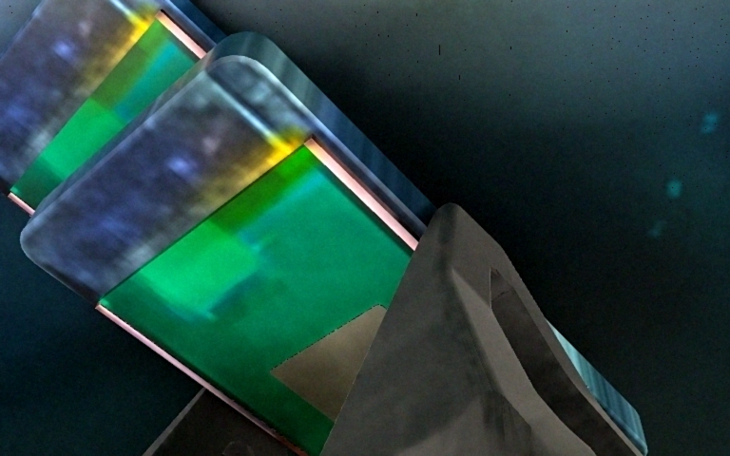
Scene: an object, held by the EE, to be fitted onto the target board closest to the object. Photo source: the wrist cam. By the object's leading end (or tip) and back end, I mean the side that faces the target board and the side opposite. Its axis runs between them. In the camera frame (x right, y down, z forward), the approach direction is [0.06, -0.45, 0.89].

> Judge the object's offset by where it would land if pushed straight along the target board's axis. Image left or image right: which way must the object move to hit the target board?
Image left

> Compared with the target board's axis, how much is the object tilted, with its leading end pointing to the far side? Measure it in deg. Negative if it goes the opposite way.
-10

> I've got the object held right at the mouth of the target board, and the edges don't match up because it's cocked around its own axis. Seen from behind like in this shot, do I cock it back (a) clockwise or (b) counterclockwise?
b

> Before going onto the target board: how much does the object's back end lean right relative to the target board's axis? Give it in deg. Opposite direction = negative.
3

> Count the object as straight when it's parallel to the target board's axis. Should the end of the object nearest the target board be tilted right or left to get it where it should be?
right
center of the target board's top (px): (244, 248)
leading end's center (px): (362, 313)
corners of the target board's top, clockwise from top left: (159, 8), (479, 299), (310, 433), (3, 195)
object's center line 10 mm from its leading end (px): (359, 351)
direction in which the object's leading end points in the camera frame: [0.06, -0.61, 0.79]
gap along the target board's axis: 0.0149 m
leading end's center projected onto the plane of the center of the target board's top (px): (367, 273)
